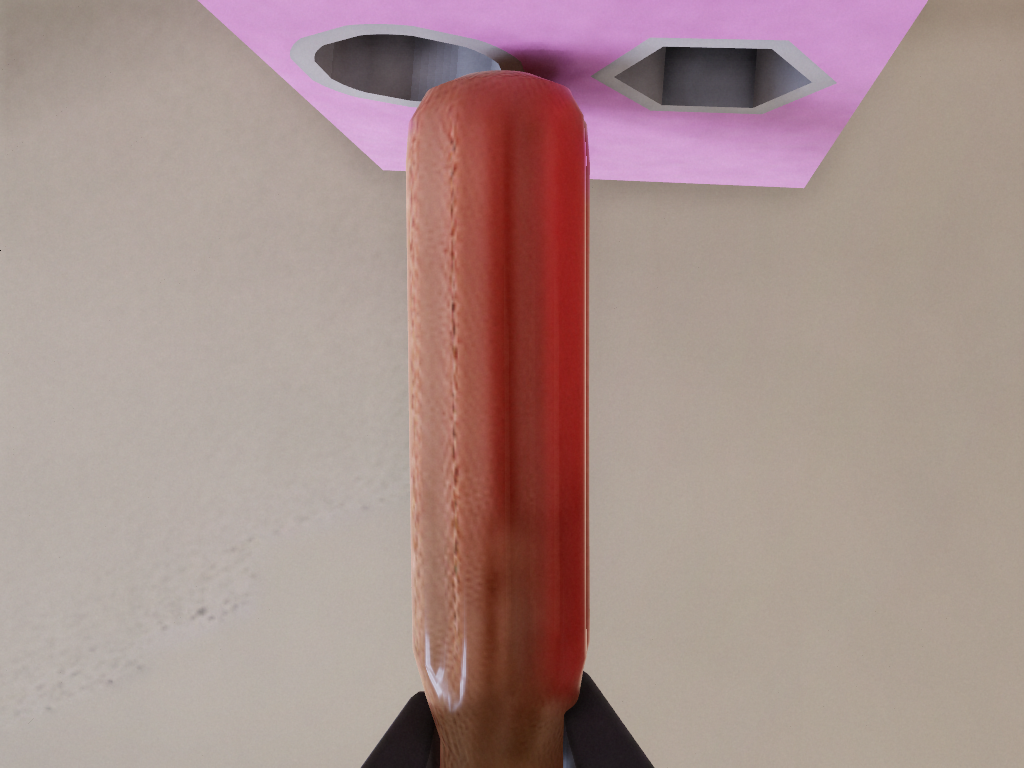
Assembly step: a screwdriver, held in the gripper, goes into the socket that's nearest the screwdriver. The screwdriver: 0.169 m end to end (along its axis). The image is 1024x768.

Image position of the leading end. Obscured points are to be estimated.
(498, 74)

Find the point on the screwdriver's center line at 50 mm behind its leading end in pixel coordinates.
(502, 578)

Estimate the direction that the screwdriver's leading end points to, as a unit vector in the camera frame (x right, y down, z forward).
[-0.01, -1.00, -0.07]

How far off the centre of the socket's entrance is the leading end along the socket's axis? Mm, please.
1 mm

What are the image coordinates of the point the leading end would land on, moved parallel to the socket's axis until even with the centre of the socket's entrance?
(499, 65)

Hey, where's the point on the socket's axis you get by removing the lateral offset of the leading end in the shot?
(410, 80)

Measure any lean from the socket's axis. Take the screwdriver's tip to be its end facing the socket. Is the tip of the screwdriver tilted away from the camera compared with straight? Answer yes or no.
no

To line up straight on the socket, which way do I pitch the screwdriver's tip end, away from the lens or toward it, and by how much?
Away from the lens, 5°

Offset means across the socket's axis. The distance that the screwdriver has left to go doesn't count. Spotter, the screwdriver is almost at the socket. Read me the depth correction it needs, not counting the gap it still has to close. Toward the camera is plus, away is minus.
-4 mm

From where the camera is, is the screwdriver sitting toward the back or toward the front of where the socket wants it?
front

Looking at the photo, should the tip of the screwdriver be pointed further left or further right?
It should be pointed further right.

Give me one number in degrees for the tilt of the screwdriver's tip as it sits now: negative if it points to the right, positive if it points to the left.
+5°
